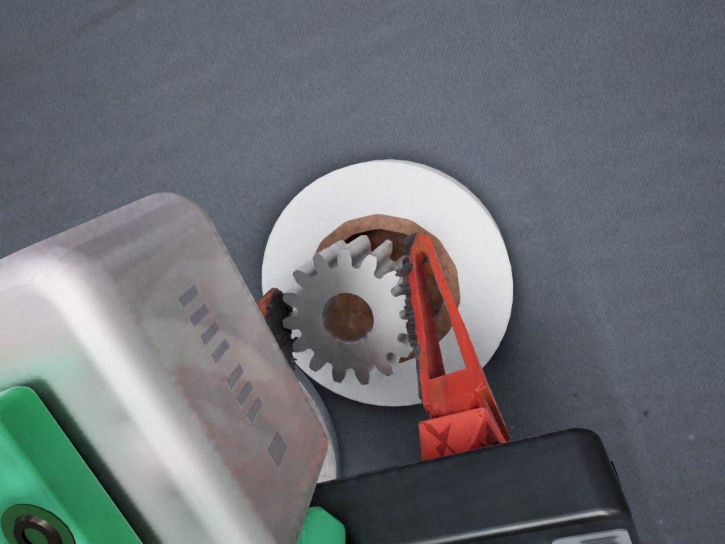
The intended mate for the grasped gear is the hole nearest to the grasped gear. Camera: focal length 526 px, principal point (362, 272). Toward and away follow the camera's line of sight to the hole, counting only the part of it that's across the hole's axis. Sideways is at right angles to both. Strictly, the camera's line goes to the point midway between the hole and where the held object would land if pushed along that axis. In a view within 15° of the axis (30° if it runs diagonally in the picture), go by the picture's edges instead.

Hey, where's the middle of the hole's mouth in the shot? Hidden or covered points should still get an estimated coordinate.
(381, 291)

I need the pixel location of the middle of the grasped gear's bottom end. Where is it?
(366, 296)

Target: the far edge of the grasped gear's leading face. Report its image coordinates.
(337, 344)

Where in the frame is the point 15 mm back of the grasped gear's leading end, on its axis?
(356, 309)

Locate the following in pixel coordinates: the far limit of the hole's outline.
(351, 340)

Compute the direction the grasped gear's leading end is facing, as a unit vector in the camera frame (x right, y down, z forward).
[0.23, -0.22, 0.95]

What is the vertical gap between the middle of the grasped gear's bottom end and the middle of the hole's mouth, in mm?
21.2

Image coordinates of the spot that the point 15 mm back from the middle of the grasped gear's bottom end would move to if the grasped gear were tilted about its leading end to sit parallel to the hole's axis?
(357, 310)

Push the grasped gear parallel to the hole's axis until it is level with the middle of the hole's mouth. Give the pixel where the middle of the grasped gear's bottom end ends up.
(377, 280)

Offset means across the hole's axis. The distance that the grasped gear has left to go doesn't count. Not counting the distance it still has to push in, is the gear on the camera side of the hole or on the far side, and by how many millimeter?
On the camera side, 3.1 mm.

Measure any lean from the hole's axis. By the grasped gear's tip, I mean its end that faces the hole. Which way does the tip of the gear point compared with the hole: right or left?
Right

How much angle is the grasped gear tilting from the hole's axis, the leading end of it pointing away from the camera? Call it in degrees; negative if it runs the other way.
1
